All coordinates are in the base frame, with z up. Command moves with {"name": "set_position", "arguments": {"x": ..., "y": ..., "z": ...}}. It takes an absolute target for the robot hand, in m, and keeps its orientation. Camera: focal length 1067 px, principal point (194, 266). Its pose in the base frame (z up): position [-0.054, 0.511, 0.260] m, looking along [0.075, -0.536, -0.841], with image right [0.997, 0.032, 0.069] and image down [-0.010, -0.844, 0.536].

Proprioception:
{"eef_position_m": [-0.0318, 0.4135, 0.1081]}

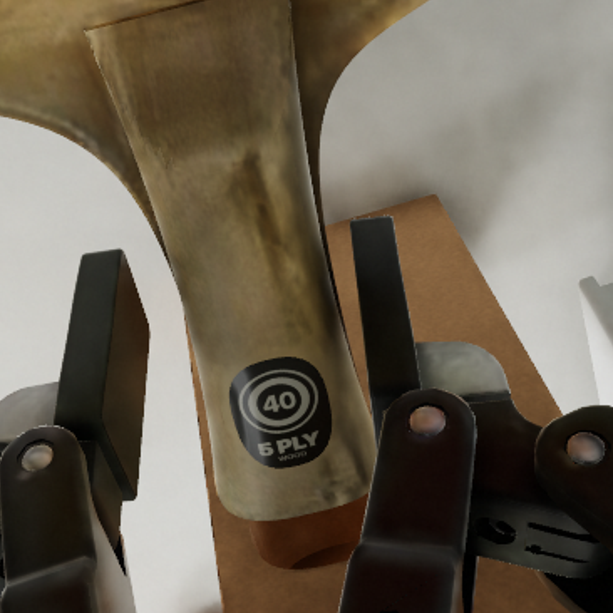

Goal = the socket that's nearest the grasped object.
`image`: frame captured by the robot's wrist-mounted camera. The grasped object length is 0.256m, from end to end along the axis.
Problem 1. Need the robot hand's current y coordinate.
0.4135 m
